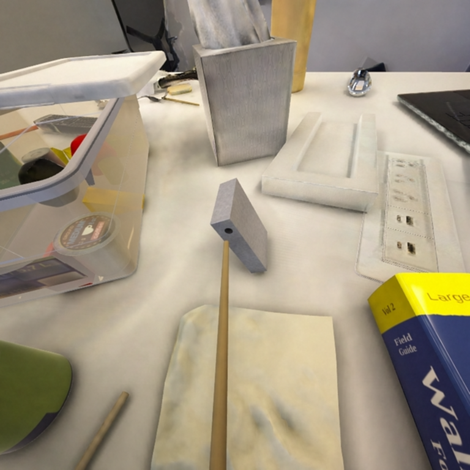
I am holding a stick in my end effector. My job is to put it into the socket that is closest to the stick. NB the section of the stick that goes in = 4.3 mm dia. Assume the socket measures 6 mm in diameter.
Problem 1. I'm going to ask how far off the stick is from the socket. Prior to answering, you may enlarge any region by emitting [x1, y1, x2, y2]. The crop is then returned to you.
[170, 210, 270, 310]
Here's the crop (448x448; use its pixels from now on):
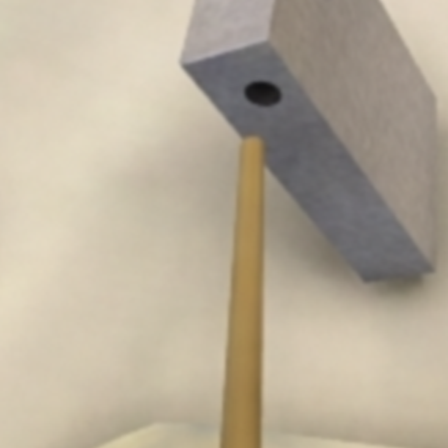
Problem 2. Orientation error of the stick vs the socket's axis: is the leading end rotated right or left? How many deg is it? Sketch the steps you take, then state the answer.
Leading end at (252, 144)
30 mm back along its center line: (246, 303)
If it were straight, that would be at (223, 322)
The difference has a component of 19.7 px right
At about 7.65 px/mm, that's 19.7 / 7.65 = 2.6 mm
Its rear end leans asin(2.6 / 30) = 5° that way, so its leading end points left
Answer: Left, 5°
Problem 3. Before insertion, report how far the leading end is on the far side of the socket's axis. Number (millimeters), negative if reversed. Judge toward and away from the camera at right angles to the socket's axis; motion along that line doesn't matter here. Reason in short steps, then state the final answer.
Leading end at (252, 144), socket at (262, 94)
Gap along the axis ≈ 7.7 mm
Pushed straight in, it lands at (258, 106)
Its miss has a component of 13.4 px farther from the camera
Scale that way ≈ 4.02 px/mm
Offset = 13.4 / 4.02 = 3.3 mm
Answer: 3.3
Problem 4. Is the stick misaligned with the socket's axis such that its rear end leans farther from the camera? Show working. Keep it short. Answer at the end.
If it were straight, the stick would be seen about 53° from end-on
It's seen about 43° from end-on
Its rear end leans 53 - 43 = 10° closer to the camera, so its leading end points farther from the camera
Answer: No
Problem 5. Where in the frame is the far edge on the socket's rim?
(260, 105)
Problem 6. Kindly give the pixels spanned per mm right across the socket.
6.4
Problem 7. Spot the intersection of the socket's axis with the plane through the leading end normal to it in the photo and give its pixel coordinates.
(256, 132)
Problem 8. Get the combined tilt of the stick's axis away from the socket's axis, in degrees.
11°
